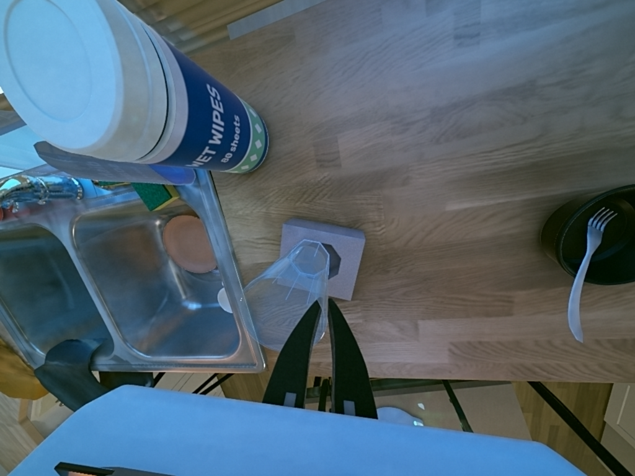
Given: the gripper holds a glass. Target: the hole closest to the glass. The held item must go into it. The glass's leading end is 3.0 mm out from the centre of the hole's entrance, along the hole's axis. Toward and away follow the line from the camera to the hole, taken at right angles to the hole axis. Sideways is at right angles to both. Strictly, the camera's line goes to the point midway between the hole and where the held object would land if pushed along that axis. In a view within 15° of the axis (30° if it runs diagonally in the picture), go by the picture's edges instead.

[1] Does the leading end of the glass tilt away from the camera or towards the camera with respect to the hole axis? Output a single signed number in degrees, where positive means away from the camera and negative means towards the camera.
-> -0.2

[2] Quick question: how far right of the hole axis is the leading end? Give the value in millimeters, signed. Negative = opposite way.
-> -16

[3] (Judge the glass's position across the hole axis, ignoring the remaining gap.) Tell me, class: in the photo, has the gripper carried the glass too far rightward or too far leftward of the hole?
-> It has carried it too far leftward.

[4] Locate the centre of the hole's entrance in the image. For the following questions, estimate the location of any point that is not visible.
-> [319, 262]

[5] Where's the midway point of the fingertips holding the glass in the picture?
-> [325, 303]

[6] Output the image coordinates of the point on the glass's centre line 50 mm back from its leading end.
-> [302, 273]

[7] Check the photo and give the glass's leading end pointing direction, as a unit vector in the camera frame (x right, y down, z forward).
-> [0.15, -0.29, 0.95]

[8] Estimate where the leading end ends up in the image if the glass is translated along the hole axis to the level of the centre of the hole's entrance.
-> [310, 257]
